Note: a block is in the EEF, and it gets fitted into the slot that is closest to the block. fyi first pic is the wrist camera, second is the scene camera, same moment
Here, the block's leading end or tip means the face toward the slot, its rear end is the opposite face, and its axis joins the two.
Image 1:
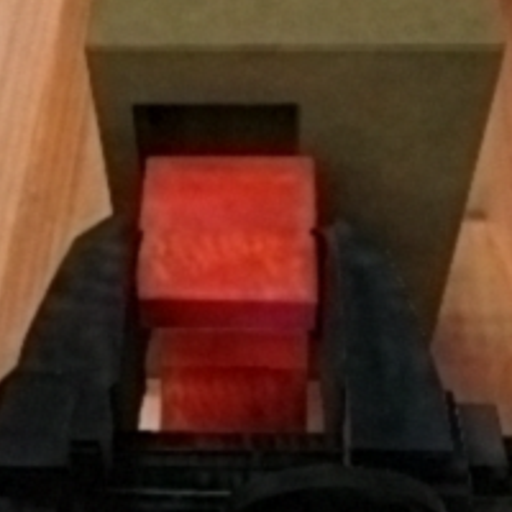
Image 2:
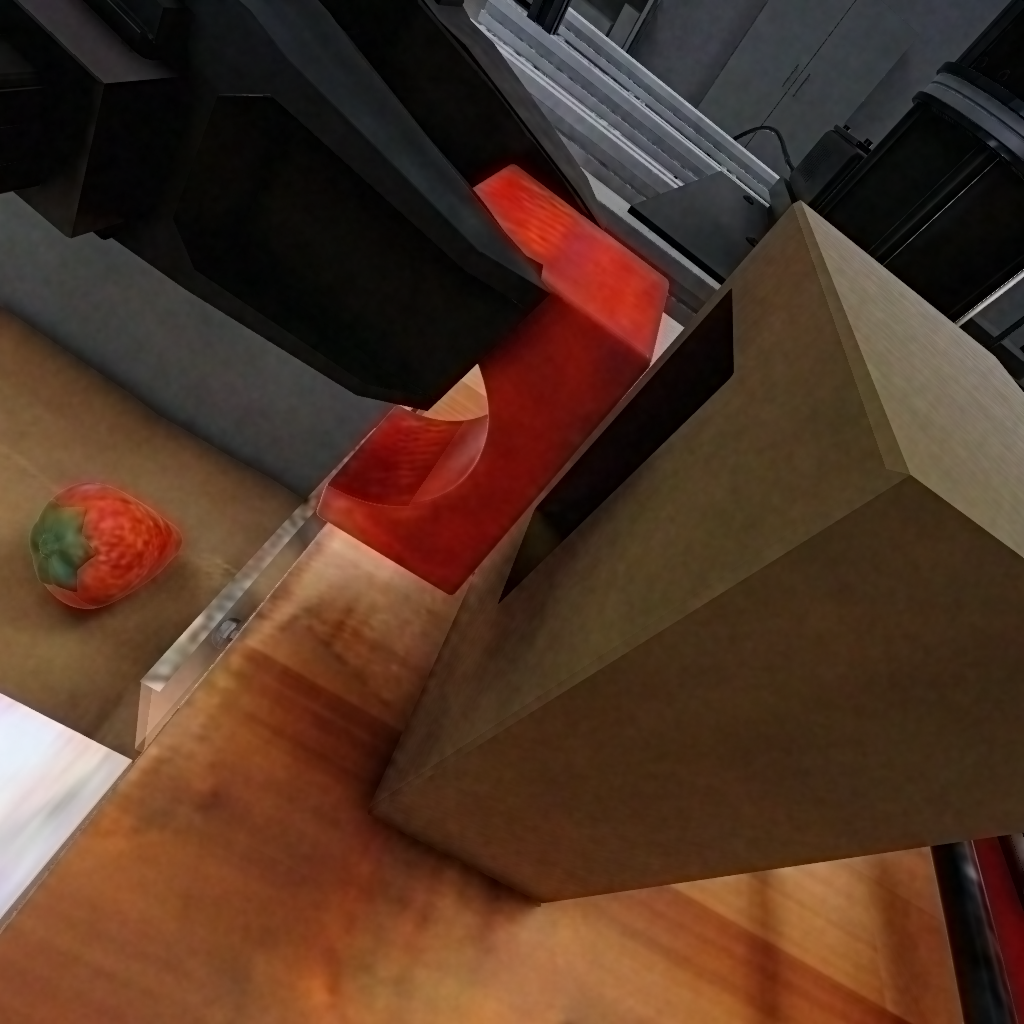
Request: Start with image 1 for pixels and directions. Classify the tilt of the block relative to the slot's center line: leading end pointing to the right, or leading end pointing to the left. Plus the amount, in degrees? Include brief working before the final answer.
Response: Leading end at [234, 257]
30 mm back along its center line: [229, 396]
If it were straight, that would be at [231, 395]
The difference has a component of 1.8 px to the left
At about 5.7 px/mm, that's 1.8 / 5.7 = 0.3 mm
Its rear end leans asin(0.3 / 30) = 1° that way, so its leading end points to the right
Answer: 1 deg right

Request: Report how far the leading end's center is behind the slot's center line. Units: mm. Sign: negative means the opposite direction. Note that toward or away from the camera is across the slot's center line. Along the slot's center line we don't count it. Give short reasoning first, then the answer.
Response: Image 1: leading end at [234, 257], slot at [220, 214]
Image 2: leading end at [550, 457], slot at [601, 463]
Let g be the gap along the axis, d the offset away from image 1's camera, and s the offset to the right in image 1
s ≈ 2.8 mm
In image 1 it looks 8.2 mm out along the axis: 0.78 g + 0.62 d - 0.01 s = 8.2
In image 2 it looks 4.0 mm across the axis (down is positive): 0.81 d + 0.59 s = 4.0
Solving: g = 8.2 mm, d = 2.9 mm
Answer: 2.9

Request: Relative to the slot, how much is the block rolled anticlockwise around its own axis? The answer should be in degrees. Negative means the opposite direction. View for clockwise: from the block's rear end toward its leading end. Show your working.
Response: Across its leading end, its midline runs from [160, 256] to [308, 258]
Matched to the slot, that would run from [160, 256] to [308, 258]
So it's rolled about 0°
Answer: 0

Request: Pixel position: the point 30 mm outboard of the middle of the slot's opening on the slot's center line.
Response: [216, 346]

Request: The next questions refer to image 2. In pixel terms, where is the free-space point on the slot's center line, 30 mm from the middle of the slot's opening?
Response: [455, 366]

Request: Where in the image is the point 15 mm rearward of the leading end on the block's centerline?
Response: [477, 408]

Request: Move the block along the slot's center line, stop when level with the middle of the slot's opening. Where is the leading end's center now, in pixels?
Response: [589, 482]

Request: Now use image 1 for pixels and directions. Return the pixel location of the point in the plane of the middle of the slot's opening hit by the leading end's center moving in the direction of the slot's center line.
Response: [234, 223]

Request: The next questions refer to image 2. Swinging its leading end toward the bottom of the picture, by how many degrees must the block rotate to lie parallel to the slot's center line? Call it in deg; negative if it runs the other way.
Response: 0

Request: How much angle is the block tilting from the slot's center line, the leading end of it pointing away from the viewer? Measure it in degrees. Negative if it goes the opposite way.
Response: -1
